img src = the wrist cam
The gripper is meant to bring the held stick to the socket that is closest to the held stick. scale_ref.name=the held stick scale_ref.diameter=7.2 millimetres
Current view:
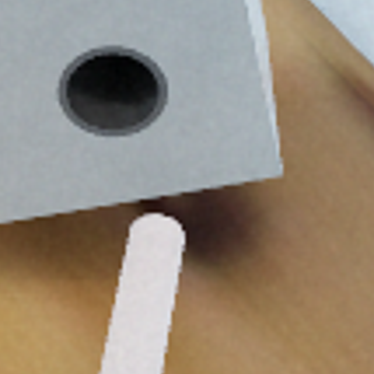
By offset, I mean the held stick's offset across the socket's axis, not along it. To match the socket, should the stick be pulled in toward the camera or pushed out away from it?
Pulled in
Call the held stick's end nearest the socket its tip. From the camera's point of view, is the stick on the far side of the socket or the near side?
The far side
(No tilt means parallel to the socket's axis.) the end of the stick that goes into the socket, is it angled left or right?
right
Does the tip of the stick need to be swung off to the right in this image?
No.
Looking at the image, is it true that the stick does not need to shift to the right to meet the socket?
Yes
